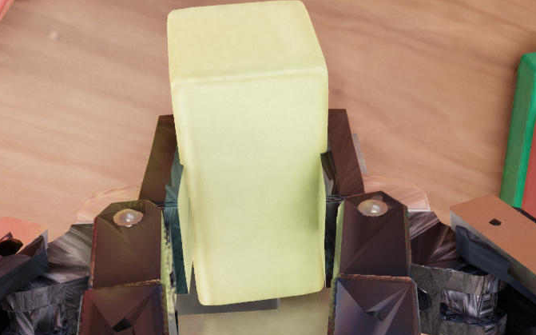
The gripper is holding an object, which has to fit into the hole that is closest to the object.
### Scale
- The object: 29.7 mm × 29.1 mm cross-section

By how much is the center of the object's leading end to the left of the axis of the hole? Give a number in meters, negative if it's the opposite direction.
-0.010
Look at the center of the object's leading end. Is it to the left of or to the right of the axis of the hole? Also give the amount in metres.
right, 0.010 m
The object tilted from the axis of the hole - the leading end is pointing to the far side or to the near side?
far side
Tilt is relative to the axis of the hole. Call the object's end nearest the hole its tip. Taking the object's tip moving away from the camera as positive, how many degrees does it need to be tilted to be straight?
-7°
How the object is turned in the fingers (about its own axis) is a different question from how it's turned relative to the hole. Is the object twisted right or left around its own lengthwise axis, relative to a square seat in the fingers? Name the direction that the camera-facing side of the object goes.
right
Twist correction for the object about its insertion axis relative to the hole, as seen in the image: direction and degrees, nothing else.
clockwise 5°
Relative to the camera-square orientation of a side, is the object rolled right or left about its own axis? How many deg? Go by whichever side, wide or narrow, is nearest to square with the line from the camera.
right, 4°
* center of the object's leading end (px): [255, 256]
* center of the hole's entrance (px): [216, 269]
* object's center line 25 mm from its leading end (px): [250, 177]
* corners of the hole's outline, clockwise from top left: [161, 235], [274, 228], [280, 309], [149, 317]
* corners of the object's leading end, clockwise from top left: [193, 221], [304, 209], [325, 294], [199, 310]
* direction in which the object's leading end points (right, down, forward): [0.02, 0.79, 0.61]
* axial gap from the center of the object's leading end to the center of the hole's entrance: 0.004 m
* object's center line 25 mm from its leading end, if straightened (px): [250, 169]
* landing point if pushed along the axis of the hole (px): [256, 267]
